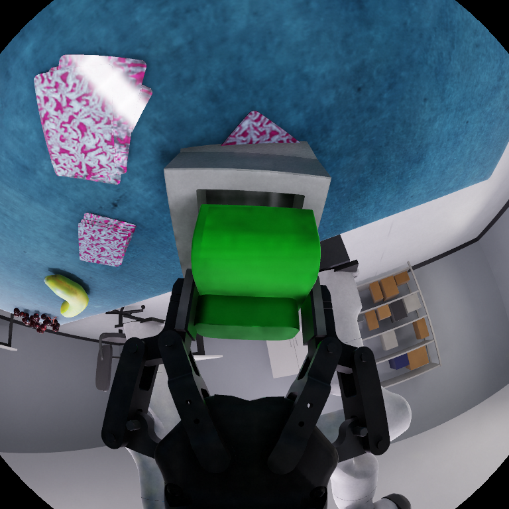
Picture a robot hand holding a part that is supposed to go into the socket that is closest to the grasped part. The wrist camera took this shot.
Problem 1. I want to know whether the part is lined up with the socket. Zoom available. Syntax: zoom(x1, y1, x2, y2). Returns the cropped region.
zoom(150, 120, 370, 340)
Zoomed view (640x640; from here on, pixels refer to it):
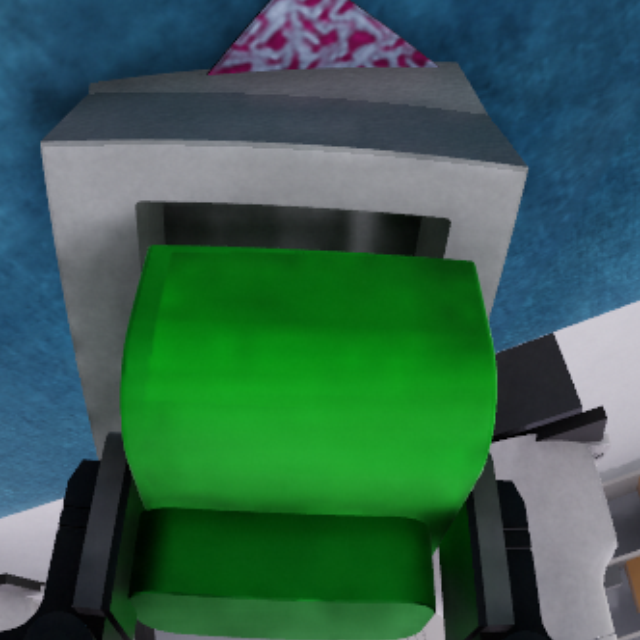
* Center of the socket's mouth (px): (285,337)
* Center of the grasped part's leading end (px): (304,357)
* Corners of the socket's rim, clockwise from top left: (134,201), (451,218), (401,443), (158,432)
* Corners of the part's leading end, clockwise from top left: (147,242), (476,259), (415,438), (180,428)
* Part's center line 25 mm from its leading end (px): (302,456)
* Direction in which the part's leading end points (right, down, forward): [0.02, -0.81, 0.59]
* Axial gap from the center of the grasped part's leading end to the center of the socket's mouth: 7.4 mm
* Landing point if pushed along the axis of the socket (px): (304,336)
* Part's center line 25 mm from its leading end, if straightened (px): (304,440)
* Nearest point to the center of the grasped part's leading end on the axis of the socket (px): (285,358)

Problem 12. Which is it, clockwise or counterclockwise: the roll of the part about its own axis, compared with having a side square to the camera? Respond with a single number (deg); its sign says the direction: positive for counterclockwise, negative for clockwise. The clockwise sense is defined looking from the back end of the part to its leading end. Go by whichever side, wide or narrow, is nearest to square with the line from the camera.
-2.2

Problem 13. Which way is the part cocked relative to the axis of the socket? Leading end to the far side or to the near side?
Near side

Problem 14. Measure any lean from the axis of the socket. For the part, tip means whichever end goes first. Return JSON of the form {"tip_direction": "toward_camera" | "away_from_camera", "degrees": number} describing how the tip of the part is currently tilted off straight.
{"tip_direction": "toward_camera", "degrees": 12.0}

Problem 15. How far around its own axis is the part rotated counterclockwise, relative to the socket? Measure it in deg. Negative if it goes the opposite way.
+0.7

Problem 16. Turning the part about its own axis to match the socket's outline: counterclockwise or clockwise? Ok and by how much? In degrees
0.7 degrees clockwise
